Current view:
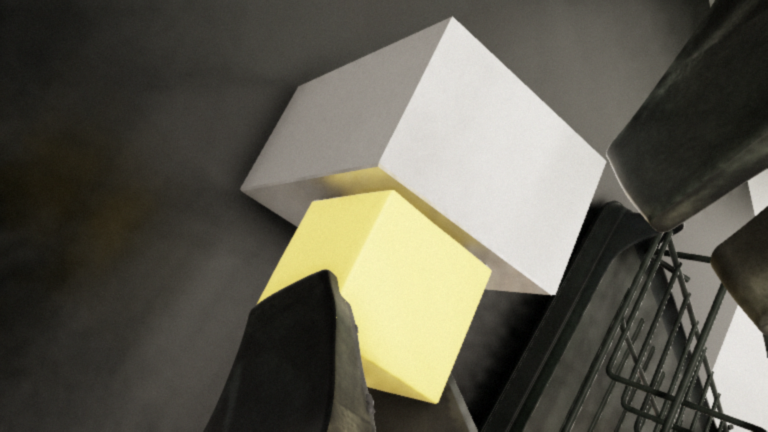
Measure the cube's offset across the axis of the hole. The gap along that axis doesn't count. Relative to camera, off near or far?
Near

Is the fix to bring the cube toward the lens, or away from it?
Away from the lens, 14 mm.

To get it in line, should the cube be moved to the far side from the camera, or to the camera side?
To the far side from the camera, 14 mm.

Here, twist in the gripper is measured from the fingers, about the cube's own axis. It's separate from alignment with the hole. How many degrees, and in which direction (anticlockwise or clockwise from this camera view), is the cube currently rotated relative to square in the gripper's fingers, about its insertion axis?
10.3°, anticlockwise

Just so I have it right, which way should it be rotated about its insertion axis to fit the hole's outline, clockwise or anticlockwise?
Anticlockwise

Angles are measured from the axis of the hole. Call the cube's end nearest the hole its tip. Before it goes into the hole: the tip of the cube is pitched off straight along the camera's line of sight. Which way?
Away from the lens
